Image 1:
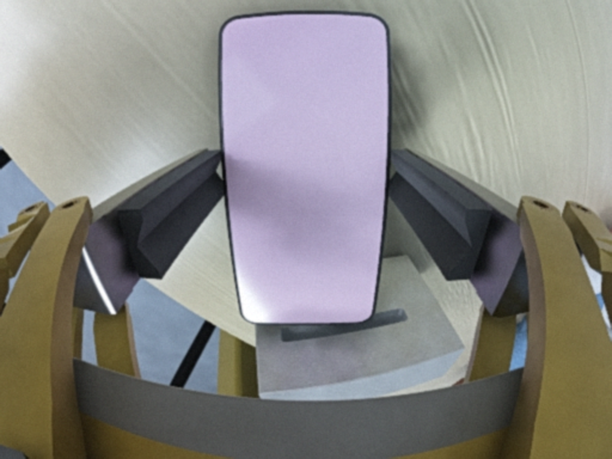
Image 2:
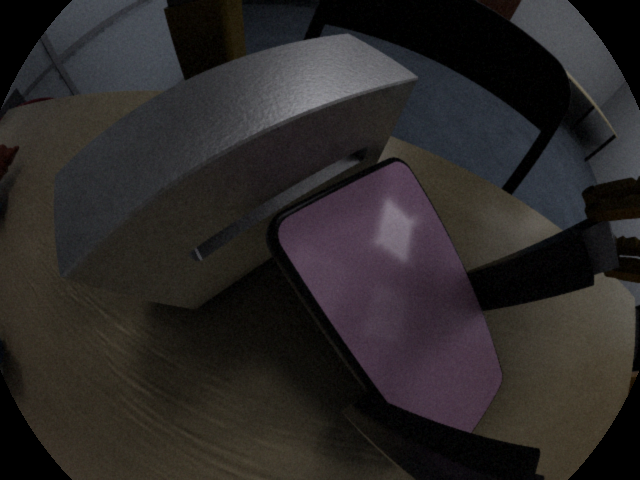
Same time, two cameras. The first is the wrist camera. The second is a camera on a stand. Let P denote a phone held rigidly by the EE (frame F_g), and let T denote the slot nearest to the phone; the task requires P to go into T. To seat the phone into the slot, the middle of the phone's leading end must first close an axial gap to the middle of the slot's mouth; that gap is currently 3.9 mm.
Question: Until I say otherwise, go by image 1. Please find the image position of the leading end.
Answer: (307, 322)
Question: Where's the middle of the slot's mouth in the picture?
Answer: (346, 325)
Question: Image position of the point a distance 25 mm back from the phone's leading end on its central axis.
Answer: (307, 285)
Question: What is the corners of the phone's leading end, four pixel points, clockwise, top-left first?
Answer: (250, 316), (364, 316), (367, 325), (248, 325)
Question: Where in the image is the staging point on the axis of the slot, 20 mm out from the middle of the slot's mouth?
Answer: (350, 303)
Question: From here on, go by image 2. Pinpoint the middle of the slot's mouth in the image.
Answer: (287, 197)
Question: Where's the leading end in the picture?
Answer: (341, 181)
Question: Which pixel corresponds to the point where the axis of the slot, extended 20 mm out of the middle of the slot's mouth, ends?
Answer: (322, 242)
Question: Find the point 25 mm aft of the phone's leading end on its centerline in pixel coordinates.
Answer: (376, 237)
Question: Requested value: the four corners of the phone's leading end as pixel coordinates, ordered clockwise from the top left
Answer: (268, 216), (396, 153), (386, 161), (264, 223)
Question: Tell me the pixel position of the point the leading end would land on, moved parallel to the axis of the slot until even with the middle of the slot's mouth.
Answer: (335, 174)
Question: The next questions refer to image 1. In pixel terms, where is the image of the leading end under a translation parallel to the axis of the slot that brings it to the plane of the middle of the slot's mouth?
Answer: (307, 326)
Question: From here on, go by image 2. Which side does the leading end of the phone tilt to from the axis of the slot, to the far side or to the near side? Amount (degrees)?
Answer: 11.5° to the near side
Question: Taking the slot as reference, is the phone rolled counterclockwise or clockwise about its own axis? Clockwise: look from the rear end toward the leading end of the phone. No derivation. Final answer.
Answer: Clockwise
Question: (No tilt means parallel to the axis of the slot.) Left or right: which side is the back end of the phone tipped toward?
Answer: Left
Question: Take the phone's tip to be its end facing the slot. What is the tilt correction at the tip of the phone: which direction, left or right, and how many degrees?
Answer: Left, 7.4°
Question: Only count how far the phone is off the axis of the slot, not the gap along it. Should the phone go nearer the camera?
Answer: Yes
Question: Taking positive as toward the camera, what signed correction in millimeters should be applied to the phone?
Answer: +12.3 mm
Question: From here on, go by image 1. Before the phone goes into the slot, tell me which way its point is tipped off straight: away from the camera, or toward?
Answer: Toward
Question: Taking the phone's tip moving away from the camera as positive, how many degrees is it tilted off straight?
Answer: -13.5°
